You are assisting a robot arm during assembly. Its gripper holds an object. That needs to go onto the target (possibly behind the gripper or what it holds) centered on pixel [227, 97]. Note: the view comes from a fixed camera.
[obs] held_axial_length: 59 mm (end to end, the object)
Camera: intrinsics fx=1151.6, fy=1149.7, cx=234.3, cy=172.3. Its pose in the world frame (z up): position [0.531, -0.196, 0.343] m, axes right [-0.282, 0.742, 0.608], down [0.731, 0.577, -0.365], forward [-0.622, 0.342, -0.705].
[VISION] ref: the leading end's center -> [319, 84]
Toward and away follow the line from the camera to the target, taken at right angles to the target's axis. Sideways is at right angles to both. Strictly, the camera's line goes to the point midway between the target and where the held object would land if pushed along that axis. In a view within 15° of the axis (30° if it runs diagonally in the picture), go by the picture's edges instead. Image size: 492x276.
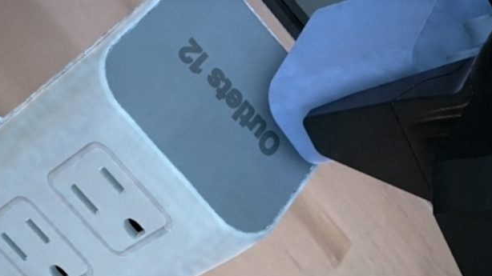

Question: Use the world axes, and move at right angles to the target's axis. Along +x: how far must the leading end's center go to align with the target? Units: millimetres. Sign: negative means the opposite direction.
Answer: 18
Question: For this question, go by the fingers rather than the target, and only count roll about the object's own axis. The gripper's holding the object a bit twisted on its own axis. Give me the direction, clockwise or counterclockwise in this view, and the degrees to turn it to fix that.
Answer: Clockwise, 7°
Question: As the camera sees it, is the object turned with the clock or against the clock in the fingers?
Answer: against
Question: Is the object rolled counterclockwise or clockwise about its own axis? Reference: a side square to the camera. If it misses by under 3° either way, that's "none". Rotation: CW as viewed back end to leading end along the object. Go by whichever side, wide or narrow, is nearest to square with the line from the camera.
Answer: Counterclockwise
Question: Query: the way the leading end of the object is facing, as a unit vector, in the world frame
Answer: [-0.12, -0.22, -0.97]
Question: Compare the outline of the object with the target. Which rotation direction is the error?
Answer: Counterclockwise
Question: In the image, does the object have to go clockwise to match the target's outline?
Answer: Yes.
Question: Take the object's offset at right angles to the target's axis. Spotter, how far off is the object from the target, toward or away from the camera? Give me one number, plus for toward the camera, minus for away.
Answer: -25 mm
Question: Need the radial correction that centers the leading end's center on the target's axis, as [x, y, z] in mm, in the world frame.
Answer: [18.5, -19.9, 0.0]
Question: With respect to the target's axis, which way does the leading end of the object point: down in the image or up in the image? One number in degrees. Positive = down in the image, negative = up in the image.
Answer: -15
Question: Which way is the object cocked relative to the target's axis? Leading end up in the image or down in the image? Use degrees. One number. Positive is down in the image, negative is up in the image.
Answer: -15
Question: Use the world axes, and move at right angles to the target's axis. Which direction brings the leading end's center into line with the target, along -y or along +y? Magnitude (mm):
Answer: 20 mm -y
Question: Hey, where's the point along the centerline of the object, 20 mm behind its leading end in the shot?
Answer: [382, 69]
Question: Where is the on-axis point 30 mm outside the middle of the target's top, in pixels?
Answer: [307, 43]
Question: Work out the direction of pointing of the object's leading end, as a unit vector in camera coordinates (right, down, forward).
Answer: [-0.72, 0.14, 0.68]
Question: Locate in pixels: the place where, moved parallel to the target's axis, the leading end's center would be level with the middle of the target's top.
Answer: [304, 94]
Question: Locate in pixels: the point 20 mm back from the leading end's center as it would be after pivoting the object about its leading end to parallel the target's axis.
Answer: [373, 50]
